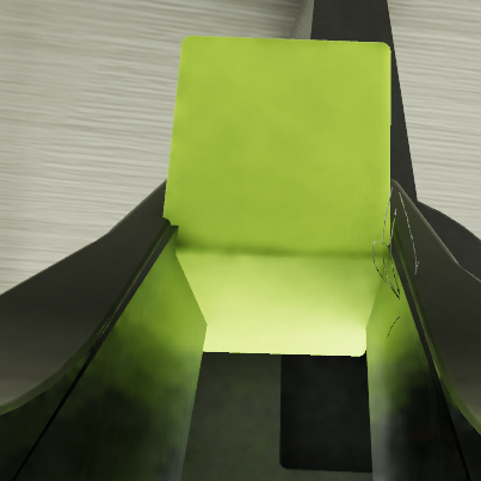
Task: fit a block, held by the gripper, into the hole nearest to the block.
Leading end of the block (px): (286, 267)
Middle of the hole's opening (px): (363, 379)
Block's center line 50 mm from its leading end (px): (281, 141)
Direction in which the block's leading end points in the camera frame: [-0.04, 0.48, 0.88]
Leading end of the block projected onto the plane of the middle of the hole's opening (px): (251, 336)
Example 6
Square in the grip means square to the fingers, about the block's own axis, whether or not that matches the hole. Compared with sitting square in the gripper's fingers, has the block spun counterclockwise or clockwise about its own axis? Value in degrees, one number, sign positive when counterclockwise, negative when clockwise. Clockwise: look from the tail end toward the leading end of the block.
0
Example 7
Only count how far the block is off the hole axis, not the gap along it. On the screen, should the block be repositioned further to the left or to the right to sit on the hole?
It should be repositioned further to the right.
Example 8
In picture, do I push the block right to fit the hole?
Yes
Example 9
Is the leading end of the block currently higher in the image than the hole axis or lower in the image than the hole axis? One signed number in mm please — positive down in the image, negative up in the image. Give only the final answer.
-5.5
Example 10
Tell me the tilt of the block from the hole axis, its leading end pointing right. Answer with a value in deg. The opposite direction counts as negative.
12
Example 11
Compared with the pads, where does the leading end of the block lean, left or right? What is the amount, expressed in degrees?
0°
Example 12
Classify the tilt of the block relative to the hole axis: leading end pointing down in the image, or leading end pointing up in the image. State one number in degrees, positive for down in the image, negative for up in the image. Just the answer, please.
-9
